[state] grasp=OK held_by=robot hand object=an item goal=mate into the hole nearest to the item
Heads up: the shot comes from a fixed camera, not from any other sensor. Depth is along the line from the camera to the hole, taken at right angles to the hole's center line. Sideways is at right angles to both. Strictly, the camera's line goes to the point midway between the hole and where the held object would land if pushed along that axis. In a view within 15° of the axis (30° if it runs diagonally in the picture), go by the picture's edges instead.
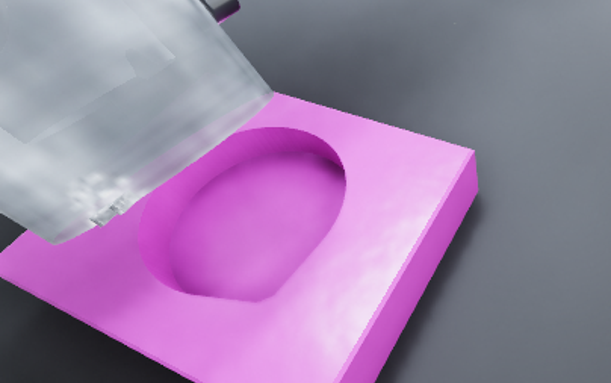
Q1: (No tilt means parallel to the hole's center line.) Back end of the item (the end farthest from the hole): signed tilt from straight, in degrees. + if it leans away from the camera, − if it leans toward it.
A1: 28°
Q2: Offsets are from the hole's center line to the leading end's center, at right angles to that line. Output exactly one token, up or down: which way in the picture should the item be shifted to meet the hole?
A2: up
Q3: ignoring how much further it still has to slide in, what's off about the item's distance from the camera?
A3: it's too far
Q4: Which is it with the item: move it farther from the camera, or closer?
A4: Move it closer to the camera, 1 mm.
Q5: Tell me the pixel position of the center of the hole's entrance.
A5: (245, 206)
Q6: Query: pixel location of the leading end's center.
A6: (169, 162)
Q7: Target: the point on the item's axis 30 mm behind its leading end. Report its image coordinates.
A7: (20, 31)
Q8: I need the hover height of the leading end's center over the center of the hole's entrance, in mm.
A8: 22 mm
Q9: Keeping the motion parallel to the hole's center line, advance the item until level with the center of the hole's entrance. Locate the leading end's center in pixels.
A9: (228, 214)
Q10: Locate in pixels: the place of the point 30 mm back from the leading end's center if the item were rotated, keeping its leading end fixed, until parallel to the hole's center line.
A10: (28, 37)
